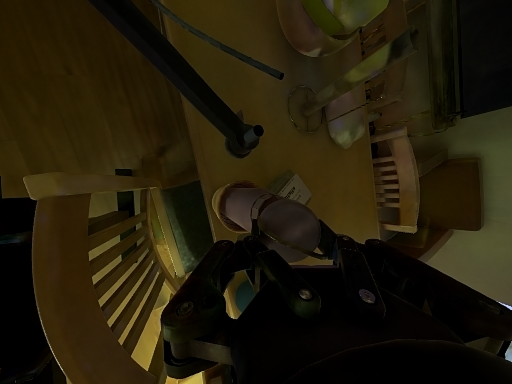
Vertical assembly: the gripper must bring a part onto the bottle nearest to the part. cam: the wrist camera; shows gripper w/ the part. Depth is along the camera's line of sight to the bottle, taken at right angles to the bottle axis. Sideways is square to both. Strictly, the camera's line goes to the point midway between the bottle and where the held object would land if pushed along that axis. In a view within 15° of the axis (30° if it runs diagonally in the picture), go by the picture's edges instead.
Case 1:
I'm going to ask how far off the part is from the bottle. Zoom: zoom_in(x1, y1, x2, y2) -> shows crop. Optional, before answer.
zoom_in(200, 100, 370, 270)
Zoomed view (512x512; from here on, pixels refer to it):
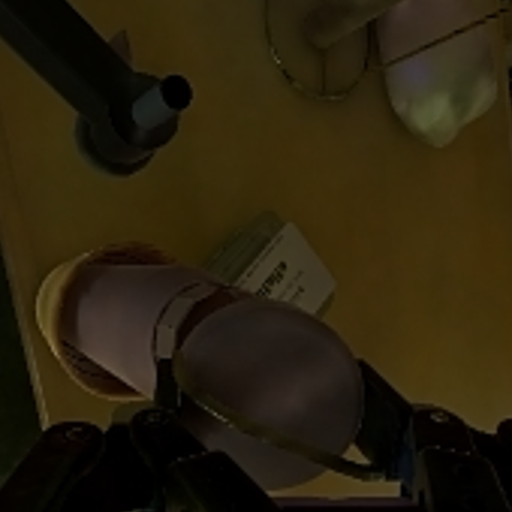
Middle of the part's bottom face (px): (258, 383)
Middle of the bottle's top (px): (228, 348)
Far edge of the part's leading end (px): (334, 416)
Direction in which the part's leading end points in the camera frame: [-0.02, -0.14, 0.99]
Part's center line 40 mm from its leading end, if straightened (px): (348, 417)
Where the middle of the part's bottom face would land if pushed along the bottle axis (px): (208, 363)
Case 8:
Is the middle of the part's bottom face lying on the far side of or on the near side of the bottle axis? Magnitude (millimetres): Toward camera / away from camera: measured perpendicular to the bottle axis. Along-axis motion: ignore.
Near side, 7 mm
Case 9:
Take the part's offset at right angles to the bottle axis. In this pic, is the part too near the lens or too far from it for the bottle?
Too near
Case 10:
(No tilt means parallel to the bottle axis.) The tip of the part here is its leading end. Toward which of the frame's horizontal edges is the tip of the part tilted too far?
Toward the top edge
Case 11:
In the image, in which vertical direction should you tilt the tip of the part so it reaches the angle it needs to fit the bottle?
Down
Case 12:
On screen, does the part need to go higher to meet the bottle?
Yes
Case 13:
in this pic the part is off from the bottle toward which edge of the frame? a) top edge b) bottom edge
b
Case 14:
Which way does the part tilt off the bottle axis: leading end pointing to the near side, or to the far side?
Far side
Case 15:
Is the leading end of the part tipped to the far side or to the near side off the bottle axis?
Far side
